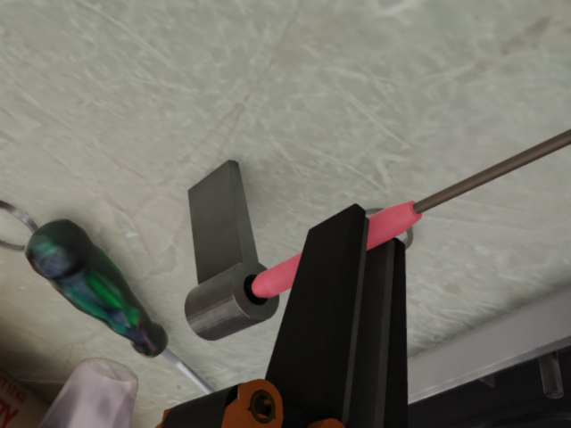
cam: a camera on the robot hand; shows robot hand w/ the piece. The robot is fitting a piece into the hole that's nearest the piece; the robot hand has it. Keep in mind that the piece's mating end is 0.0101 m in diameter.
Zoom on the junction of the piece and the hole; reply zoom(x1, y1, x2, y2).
zoom(200, 250, 310, 360)
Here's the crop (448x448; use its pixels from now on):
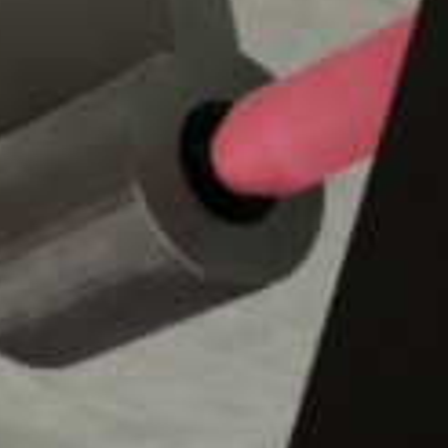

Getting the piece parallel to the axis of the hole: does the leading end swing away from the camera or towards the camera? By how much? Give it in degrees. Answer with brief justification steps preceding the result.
If it were straight, the piece would be seen about 45° from end-on
It's seen about 45° from end-on
Its rear end leans 45 - 45 = 0°
Answer: 0°

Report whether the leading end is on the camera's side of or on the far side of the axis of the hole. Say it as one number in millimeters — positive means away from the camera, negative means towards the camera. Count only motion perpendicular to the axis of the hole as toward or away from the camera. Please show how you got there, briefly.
Leading end at [239, 159], hole at [231, 162]
Gap along the axis ≈ 5.9 mm
Pushed straight in, it lands at [198, 178]
Its miss has a component of 36.1 px towards the camera
Scale that way ≈ 7.6 px/mm
Offset = 36.1 / 7.6 = 4.8 mm
Answer: -4.8
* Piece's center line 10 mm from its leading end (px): [311, 125]
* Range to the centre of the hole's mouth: 20.6 cm
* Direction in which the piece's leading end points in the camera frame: [-0.68, 0.40, 0.62]
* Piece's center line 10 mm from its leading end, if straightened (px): [311, 125]
